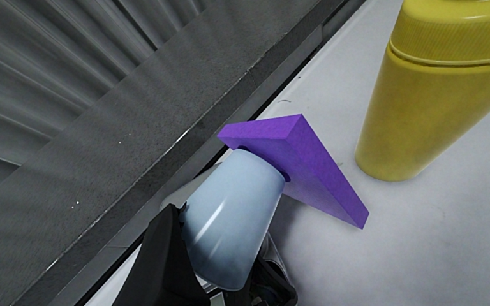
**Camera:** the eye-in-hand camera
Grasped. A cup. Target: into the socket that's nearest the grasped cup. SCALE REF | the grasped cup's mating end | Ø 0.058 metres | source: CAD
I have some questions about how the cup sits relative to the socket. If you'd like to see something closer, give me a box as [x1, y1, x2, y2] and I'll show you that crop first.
[180, 90, 340, 250]
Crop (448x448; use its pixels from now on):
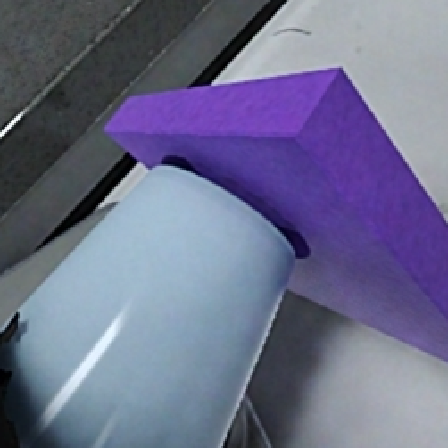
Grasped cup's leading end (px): (222, 213)
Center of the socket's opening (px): (231, 209)
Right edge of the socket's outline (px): (305, 258)
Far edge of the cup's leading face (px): (213, 227)
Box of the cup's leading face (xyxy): [155, 162, 297, 261]
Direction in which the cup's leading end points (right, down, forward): [0.56, -0.79, 0.25]
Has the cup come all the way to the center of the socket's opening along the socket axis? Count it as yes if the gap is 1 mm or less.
No
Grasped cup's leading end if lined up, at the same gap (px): (224, 220)
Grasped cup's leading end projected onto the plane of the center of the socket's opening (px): (230, 202)
